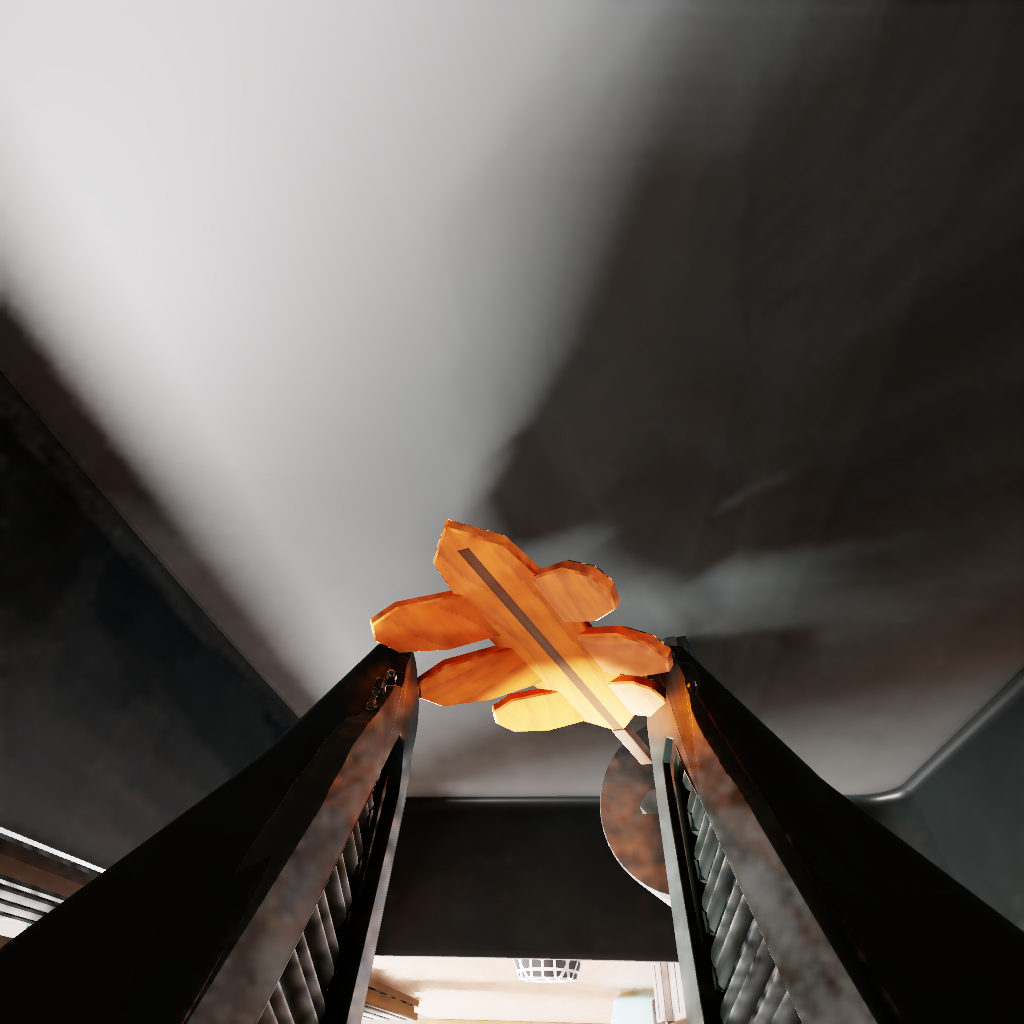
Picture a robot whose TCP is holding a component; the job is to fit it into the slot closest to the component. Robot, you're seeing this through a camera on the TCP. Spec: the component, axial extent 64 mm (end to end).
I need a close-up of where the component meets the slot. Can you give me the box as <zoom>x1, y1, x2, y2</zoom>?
<zoom>530, 560, 860, 890</zoom>
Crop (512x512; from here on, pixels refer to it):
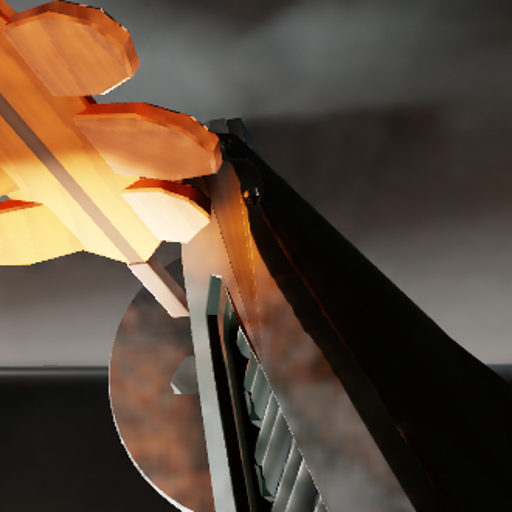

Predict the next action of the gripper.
Tilt the component's tail end 4° right and 5° toward the bottom of the picture, pivoting on its leading end. Move the component 3.8 mm right and 5.9 mm toward the bottom of the picture. Then slide it straight in.
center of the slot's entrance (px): [235, 372]
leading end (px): [182, 308]
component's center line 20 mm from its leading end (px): [110, 225]
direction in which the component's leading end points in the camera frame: [0.48, 0.64, 0.60]
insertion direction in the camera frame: [0.42, 0.60, 0.68]
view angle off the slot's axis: 20°
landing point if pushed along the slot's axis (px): [194, 323]
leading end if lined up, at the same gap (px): [224, 358]
